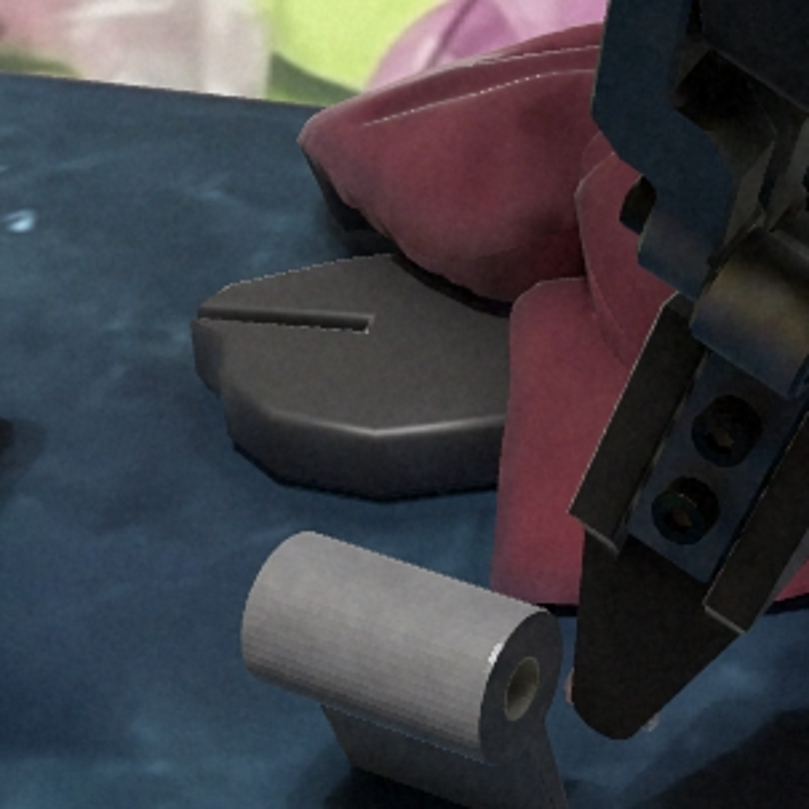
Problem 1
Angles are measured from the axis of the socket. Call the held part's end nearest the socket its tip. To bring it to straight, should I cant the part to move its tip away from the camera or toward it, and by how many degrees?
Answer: Tip away from the camera, 7°
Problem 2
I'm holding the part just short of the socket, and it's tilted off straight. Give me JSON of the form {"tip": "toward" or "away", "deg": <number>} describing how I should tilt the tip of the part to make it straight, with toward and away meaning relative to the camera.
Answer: {"tip": "away", "deg": 7}
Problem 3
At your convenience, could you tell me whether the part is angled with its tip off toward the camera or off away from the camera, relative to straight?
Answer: Toward
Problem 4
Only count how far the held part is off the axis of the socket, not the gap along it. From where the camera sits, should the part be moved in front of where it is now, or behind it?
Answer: in front
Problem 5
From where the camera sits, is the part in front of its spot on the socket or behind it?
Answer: behind
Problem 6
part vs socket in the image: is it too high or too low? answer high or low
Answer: high
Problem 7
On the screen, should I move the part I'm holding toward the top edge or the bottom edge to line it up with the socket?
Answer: bottom
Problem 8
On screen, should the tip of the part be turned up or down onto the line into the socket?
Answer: down
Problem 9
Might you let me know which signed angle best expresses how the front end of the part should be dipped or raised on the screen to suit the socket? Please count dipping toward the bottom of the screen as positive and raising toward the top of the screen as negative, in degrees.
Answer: +12°
